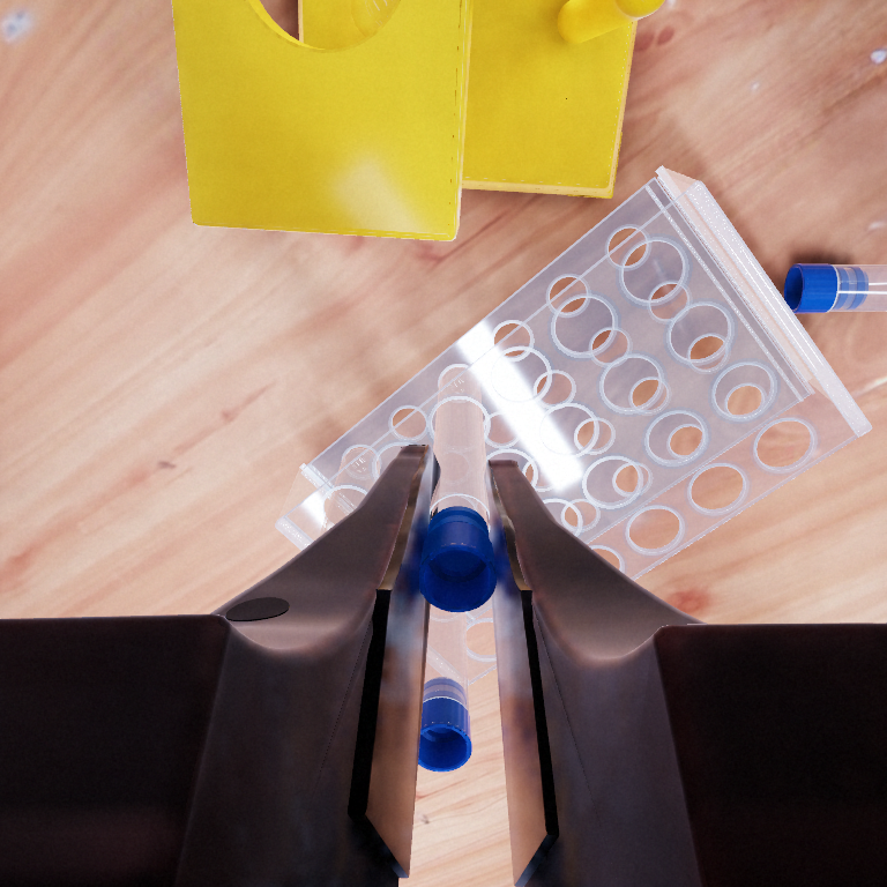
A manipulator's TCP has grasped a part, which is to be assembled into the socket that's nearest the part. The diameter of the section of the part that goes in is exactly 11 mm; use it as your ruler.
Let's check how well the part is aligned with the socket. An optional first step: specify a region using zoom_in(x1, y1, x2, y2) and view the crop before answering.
zoom_in(360, 450, 550, 640)
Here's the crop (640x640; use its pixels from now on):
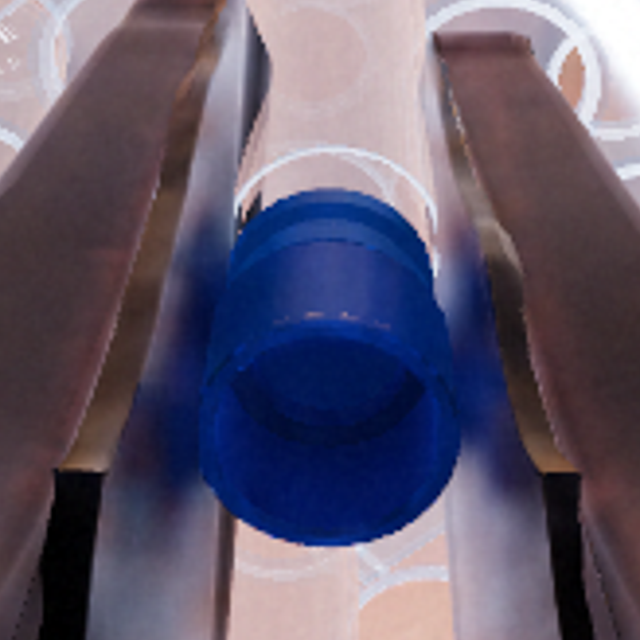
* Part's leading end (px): x=330, y=264

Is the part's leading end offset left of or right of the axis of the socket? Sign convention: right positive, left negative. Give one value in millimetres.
-0.1
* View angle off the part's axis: 30 deg
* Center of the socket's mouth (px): x=333, y=241
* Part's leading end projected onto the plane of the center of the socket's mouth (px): x=331, y=232
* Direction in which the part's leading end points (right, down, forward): [0.03, -0.39, 0.92]

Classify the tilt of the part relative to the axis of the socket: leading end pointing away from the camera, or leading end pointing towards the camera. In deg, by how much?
Away, 3 deg
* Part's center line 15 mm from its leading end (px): x=326, y=418

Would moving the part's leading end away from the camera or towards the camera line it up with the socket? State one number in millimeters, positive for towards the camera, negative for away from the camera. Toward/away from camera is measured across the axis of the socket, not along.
-0.6

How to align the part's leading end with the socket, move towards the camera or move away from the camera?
Away
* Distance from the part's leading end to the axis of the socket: 0.6 mm
